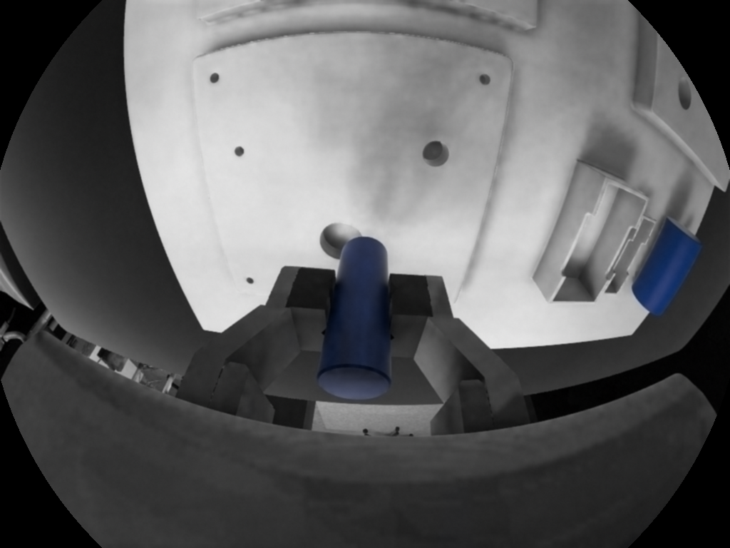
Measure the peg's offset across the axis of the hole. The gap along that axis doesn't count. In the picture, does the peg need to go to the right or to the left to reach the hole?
It needs to go to the left.

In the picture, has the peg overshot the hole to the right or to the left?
It has overshot to the right.

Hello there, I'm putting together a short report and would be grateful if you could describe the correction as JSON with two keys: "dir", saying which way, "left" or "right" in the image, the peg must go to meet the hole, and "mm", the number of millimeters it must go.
{"dir": "left", "mm": 9.2}

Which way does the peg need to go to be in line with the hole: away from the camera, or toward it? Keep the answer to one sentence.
It needs to go away from the camera.
